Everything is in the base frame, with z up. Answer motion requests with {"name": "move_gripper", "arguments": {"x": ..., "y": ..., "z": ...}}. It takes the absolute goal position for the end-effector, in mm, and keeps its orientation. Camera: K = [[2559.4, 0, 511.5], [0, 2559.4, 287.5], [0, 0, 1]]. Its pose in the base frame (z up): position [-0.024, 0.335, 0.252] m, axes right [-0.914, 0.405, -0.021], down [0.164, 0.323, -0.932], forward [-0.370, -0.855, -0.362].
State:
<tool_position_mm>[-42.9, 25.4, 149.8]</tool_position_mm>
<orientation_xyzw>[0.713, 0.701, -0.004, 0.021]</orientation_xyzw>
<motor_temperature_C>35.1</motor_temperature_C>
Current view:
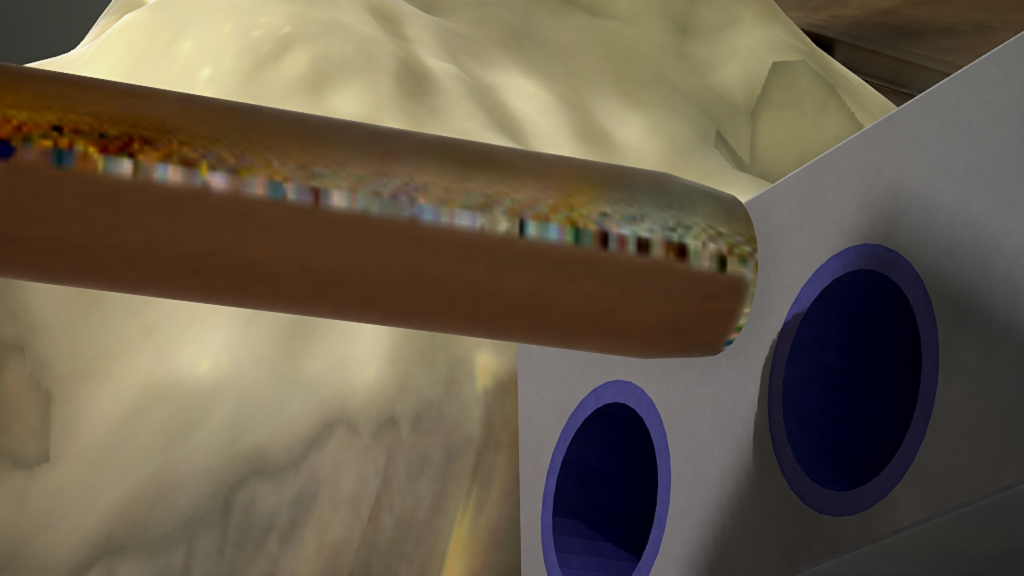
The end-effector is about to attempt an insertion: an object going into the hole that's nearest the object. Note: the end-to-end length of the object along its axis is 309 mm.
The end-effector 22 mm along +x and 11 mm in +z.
{"name": "move_gripper", "arguments": {"x": -20.9, "y": 25.4, "z": 160.8}}

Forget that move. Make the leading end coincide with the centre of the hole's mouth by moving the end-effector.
{"name": "move_gripper", "arguments": {"x": -54.8, "y": 41.8, "z": 137.4}}

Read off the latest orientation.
[0.713, 0.701, -0.004, 0.021]
